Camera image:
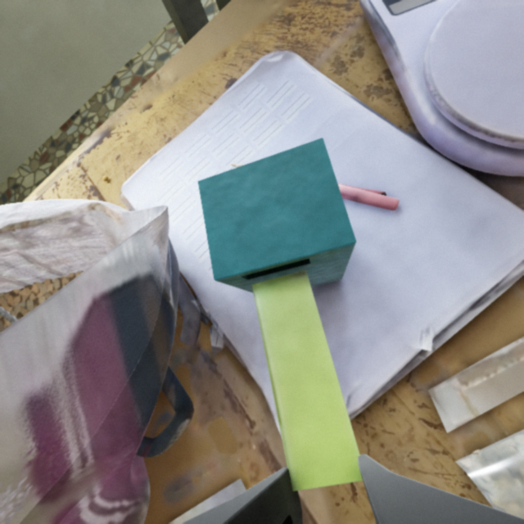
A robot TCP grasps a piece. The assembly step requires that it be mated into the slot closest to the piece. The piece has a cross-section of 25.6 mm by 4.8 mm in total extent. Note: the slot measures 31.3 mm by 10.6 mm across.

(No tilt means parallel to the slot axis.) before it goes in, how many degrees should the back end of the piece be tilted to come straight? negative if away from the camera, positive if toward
-9°
